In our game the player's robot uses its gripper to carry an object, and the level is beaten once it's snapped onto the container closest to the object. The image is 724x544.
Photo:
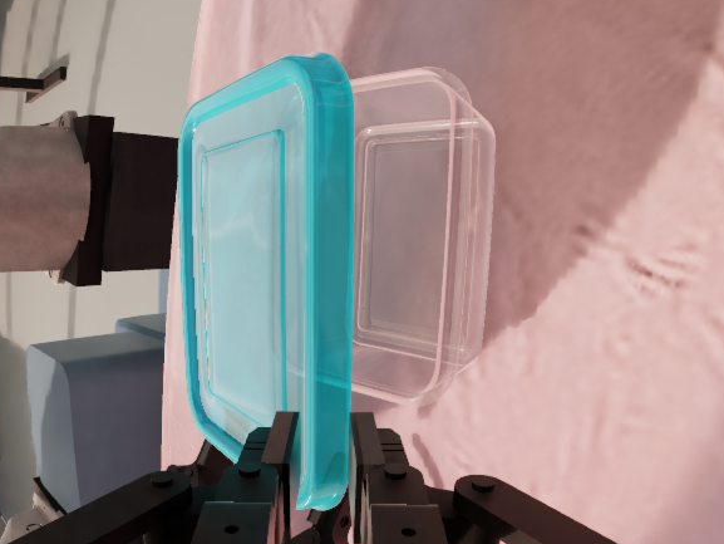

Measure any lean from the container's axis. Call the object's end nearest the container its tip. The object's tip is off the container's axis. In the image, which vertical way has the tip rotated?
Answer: Up
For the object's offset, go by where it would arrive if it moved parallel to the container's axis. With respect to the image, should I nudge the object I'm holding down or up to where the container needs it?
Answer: up
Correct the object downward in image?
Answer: No
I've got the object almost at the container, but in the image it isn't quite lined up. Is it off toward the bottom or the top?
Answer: bottom
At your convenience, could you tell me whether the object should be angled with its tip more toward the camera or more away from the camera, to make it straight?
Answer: Away
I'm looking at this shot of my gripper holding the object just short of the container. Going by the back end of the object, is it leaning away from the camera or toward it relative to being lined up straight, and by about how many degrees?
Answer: Away from the camera, 13°
